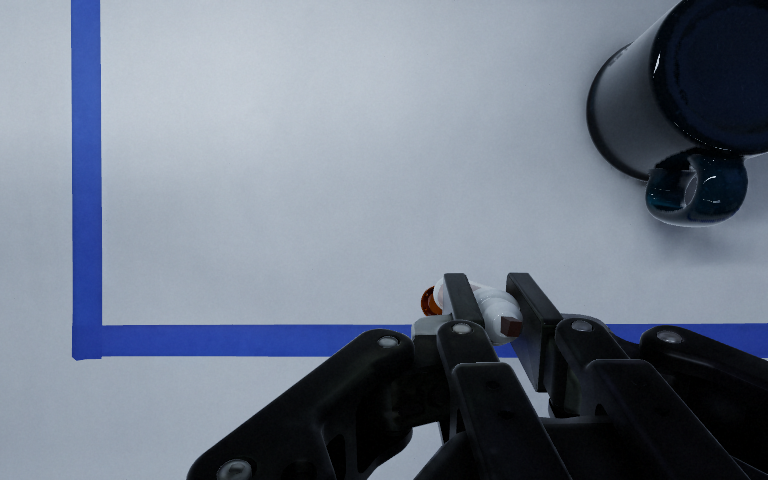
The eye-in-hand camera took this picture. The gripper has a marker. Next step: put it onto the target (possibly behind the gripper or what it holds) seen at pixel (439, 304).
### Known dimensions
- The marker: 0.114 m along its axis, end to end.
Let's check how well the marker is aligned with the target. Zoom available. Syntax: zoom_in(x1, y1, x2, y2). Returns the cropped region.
zoom_in(400, 240, 500, 340)
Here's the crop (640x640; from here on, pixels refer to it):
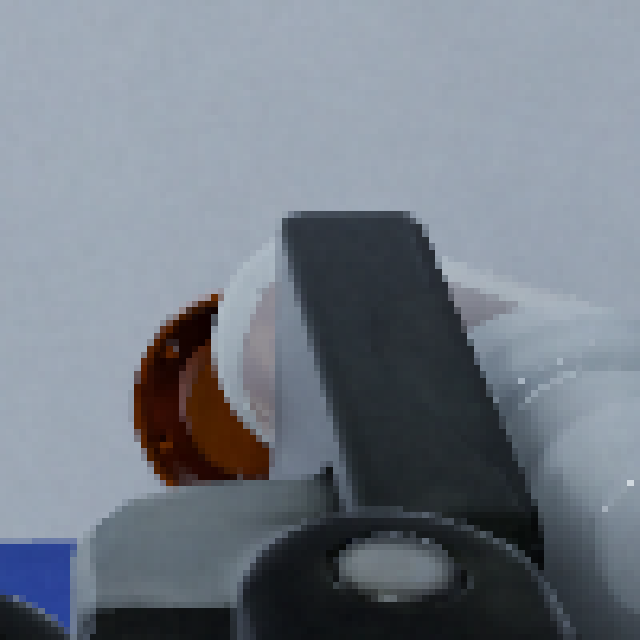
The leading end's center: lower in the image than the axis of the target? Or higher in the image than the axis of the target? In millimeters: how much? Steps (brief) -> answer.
Leading end at (329, 343), target at (252, 414)
Gap along the axis ≈ 4.7 mm
Pushed straight on, it lands at (325, 337)
Its miss has a component of 78.0 px toward the top of the picture
Scale that way ≈ 13.12 px/mm
Offset = 78.0 / 13.12 = 5.9 mm
So: Higher, 5.9 mm
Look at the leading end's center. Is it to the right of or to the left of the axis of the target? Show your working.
Leading end at (329, 343), target at (252, 414)
Gap along the axis ≈ 4.7 mm
Pushed straight on, it lands at (325, 337)
Its miss has a component of 73.5 px to the right
Scale that way ≈ 13.19 px/mm
Offset = 73.5 / 13.19 = 5.6 mm
So: Right
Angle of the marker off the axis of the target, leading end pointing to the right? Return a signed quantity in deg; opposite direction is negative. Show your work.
Leading end at (329, 343)
50 mm back along its center line: (451, 412)
If it were straight, that would be at (379, 426)
The difference has a component of 71.9 px to the right
At about 16.97 px/mm, that's 71.9 / 16.97 = 4.2 mm
Its rear end leans asin(4.2 / 50) = 5° that way, so its leading end points to the left
So: -5
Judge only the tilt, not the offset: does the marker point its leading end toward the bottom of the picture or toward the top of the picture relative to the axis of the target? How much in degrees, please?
Down, 1°
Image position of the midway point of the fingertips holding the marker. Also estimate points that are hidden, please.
(538, 391)
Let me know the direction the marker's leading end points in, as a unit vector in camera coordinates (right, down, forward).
[-0.01, 0.02, 1.00]
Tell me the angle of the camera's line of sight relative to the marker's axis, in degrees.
9°
